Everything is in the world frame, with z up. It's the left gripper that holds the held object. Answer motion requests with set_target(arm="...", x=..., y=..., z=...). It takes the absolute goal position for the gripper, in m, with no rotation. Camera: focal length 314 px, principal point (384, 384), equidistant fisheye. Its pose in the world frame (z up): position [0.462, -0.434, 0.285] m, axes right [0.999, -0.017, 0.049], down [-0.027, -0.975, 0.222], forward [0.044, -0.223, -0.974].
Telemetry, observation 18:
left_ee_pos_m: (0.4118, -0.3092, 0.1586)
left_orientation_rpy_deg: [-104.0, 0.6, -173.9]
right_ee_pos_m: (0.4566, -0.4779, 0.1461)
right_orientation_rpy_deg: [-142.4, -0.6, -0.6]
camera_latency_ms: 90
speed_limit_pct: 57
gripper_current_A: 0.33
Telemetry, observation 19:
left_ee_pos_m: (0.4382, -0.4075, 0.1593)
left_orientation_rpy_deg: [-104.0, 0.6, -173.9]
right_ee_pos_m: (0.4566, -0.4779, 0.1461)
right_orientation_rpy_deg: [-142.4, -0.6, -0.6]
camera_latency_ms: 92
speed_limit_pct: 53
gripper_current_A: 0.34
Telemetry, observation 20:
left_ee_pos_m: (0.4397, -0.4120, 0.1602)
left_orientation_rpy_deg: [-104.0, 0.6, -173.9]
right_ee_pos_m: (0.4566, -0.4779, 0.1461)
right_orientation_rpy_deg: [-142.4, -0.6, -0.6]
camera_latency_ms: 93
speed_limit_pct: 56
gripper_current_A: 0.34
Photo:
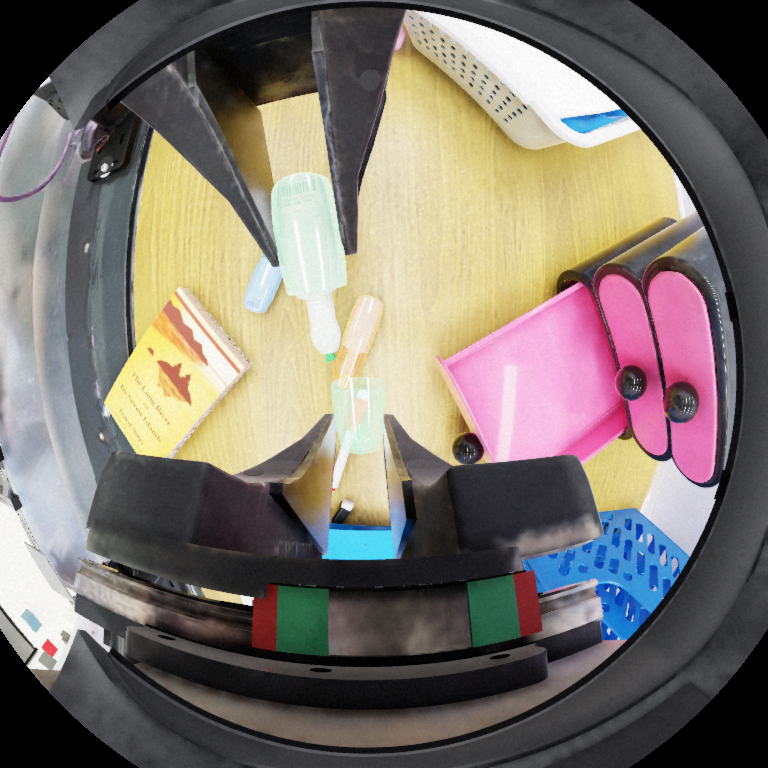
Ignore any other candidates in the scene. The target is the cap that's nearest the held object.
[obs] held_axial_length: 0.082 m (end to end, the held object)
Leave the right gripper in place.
set_target(arm="right", x=0.4566, y=-0.4779, z=0.1461)
